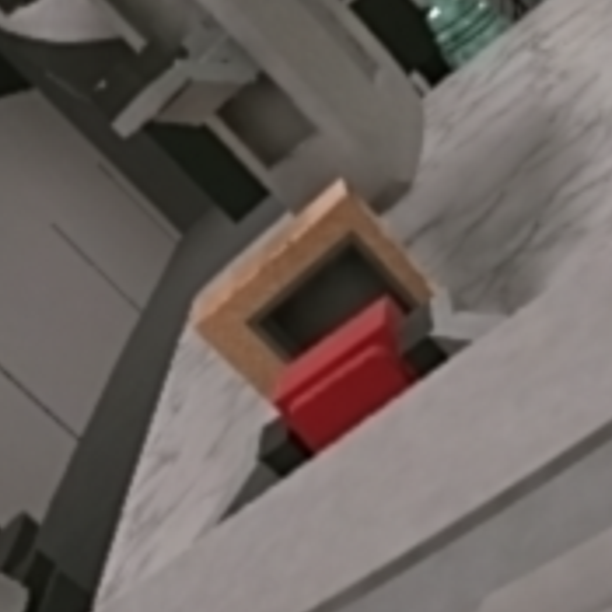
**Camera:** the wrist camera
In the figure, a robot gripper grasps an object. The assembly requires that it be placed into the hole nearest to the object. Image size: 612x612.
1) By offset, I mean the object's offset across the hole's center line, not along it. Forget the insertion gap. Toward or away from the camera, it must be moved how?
Toward the camera

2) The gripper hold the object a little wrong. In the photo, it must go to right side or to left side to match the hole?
Left side

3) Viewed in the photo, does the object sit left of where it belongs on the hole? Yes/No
No

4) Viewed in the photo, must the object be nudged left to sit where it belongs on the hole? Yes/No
Yes

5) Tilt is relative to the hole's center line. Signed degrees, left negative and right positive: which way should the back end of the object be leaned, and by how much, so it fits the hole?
+9°

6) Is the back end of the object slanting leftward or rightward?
It slants leftward.
